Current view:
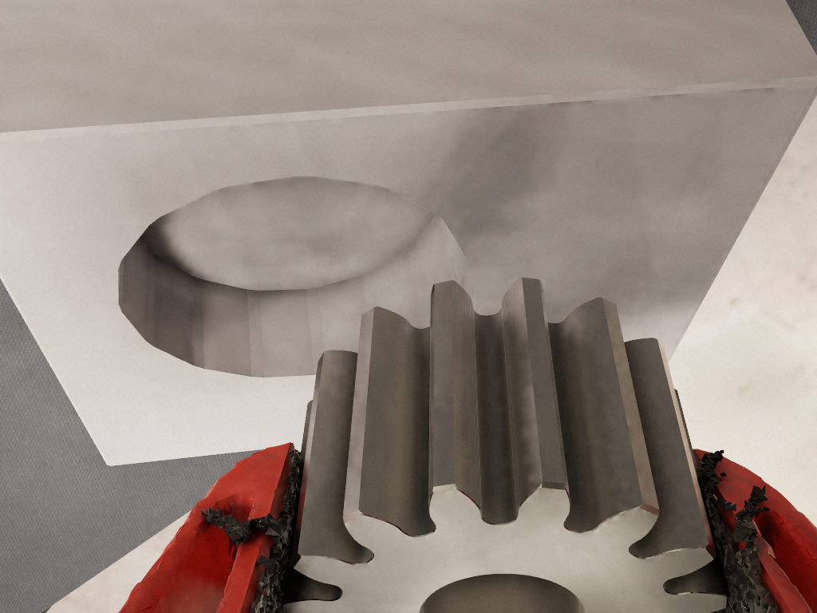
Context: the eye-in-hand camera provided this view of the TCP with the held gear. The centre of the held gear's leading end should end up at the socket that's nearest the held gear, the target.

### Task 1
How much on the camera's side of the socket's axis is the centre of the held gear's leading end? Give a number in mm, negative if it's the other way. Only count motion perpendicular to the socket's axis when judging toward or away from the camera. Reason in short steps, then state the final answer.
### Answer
Leading end at [490, 413], socket at [295, 292]
Gap along the axis ≈ 19.9 mm
Pushed straight in, it lands at [460, 273]
Its miss has a component of 5.6 px away from the camera
Scale that way ≈ 4.51 px/mm
Offset = 5.6 / 4.51 = 1.2 mm
So: -1.2
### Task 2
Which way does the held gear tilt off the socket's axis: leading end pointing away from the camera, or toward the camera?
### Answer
away
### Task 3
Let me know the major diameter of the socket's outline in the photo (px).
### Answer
348 px
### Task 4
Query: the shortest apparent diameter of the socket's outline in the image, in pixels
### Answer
198 px
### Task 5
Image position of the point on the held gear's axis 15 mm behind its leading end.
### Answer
[496, 523]
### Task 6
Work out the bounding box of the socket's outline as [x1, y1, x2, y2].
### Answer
[118, 176, 464, 377]
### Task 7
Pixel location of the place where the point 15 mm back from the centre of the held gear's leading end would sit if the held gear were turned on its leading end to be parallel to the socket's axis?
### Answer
[516, 538]
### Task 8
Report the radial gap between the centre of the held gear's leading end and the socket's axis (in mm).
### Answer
21.0 mm
